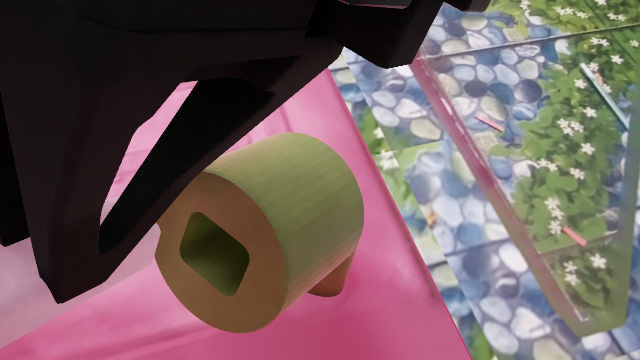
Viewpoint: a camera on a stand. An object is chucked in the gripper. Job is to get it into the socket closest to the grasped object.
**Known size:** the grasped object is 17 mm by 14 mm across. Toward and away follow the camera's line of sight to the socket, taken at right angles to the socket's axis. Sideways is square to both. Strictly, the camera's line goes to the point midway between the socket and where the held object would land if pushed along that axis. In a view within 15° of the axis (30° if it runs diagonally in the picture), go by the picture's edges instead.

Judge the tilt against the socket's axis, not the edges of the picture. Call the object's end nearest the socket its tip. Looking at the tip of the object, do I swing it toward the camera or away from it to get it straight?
Toward
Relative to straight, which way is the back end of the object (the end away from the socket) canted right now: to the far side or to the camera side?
Camera side
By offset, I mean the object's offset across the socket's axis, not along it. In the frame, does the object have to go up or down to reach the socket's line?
It has to go down in the frame.
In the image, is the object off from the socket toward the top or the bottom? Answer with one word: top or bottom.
top
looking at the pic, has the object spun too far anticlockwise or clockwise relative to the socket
anticlockwise
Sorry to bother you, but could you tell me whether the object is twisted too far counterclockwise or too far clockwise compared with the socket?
Counterclockwise
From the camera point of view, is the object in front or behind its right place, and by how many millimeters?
Behind, 3.9 mm
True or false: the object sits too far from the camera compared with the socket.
True
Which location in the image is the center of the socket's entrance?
(213, 254)
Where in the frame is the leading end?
(137, 228)
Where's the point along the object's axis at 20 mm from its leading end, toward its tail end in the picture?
(73, 259)
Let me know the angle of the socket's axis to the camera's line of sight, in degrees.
48
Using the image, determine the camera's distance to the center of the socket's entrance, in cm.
16.4 cm
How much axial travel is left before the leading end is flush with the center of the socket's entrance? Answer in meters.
0.0148 m
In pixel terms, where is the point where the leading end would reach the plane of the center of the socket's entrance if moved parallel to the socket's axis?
(178, 209)
